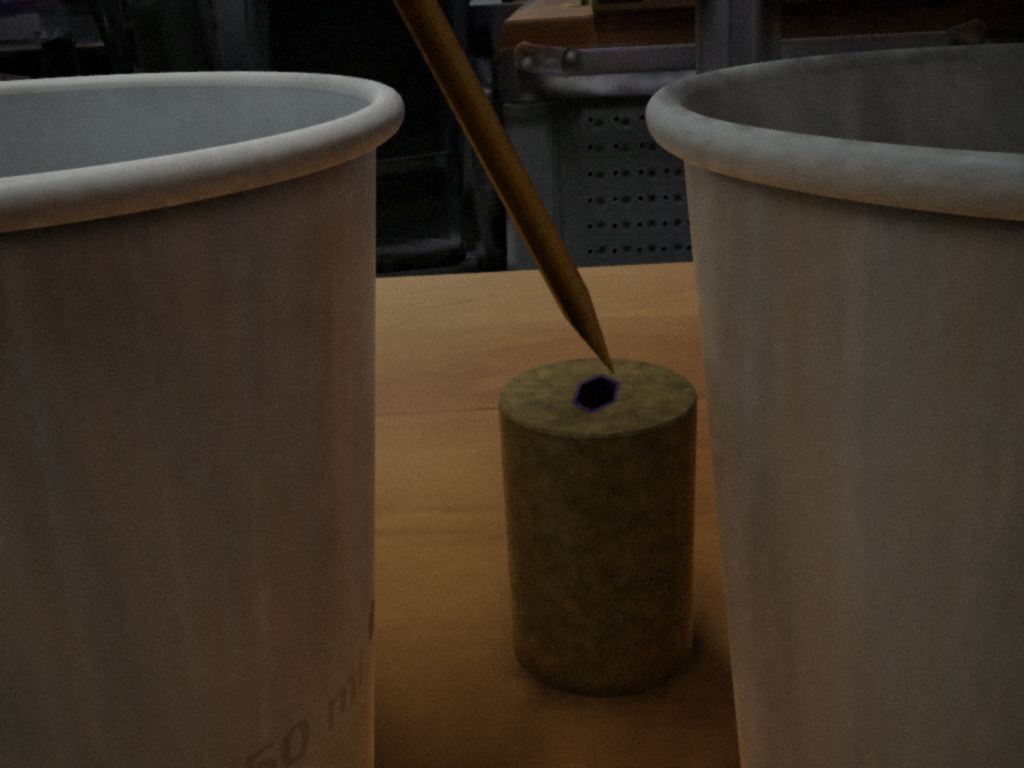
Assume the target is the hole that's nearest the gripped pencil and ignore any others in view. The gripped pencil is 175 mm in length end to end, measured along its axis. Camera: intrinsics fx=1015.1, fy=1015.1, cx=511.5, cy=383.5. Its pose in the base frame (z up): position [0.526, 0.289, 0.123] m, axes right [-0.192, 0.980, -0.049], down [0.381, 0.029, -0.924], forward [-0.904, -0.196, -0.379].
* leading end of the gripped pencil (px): [613, 373]
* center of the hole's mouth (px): [596, 392]
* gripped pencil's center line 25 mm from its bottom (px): [551, 256]
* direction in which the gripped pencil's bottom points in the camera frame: [0.45, 0.76, 0.47]
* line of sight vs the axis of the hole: 67.1 degrees
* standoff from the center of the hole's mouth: 3 mm
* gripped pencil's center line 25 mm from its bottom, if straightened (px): [612, 233]

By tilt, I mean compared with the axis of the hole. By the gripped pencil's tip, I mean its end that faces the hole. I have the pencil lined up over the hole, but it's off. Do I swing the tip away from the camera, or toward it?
Toward the camera.

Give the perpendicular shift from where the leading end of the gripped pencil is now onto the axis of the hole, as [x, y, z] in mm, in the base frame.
[0.8, -2.9, 0.0]

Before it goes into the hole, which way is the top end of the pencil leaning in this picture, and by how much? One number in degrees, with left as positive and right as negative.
23.4°

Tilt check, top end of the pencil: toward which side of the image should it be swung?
Right

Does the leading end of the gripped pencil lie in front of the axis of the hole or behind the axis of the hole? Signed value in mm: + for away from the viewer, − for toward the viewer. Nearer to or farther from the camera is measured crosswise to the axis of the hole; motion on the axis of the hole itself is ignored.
0

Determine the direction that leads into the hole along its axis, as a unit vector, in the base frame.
[0.00, 0.00, -1.00]
